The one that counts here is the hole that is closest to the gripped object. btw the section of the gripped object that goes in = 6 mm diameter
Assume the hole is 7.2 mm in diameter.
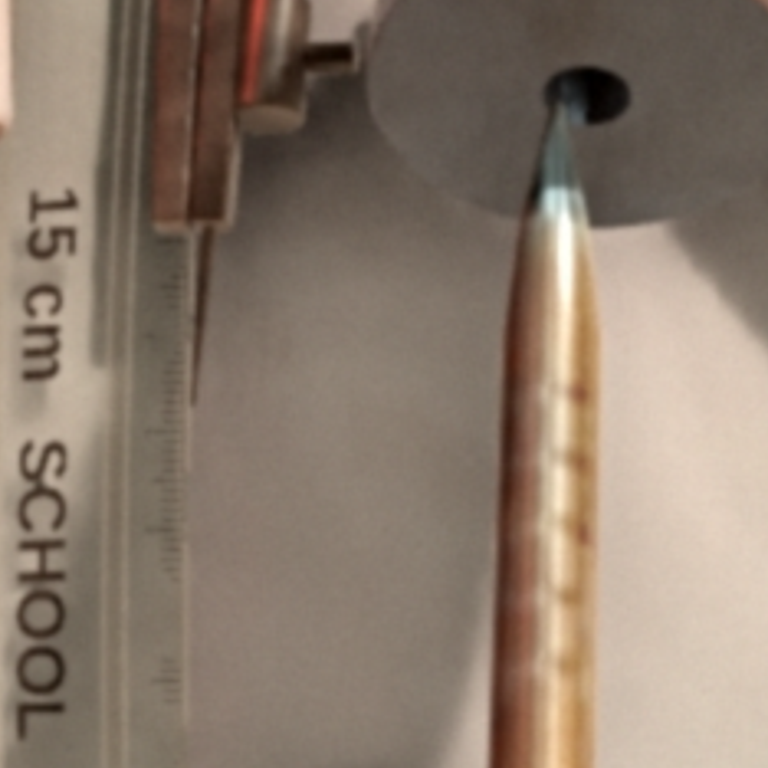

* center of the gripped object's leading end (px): (556, 106)
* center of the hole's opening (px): (586, 96)
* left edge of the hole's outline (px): (541, 94)
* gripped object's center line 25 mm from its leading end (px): (549, 379)
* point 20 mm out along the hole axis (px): (580, 290)
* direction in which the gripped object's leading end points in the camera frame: [0.02, -0.97, 0.24]
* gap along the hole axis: 2.0 mm
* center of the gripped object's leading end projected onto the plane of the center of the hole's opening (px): (557, 88)
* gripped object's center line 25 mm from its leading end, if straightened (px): (545, 359)
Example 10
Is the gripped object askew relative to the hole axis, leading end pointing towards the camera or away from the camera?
towards
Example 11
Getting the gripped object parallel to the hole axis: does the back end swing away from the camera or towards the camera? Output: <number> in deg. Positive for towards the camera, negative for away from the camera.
7
